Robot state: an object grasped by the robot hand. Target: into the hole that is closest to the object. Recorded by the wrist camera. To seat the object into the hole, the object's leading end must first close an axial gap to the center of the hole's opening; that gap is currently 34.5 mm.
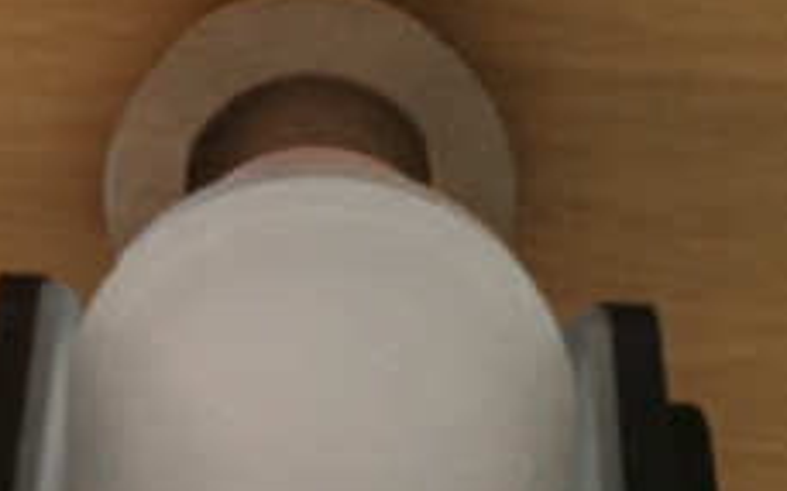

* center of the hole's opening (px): (309, 204)
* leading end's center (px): (314, 288)
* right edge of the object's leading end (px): (460, 282)
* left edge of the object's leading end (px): (170, 295)
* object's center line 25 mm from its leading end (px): (315, 347)
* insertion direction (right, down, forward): [0.03, -0.23, 0.97]
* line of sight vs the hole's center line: 15°
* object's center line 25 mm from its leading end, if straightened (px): (317, 351)
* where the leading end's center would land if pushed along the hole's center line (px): (311, 227)
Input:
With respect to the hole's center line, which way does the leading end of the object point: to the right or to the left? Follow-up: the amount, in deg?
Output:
1° right
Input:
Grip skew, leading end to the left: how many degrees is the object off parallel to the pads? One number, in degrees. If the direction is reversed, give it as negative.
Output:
0
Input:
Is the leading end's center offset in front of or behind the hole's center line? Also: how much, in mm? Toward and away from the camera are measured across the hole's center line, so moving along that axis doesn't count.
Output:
4.4 mm behind
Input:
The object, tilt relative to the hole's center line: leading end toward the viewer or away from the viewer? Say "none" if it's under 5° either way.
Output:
none
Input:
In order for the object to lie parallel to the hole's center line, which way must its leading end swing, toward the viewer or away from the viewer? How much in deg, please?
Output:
1° toward
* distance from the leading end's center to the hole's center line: 4.4 mm
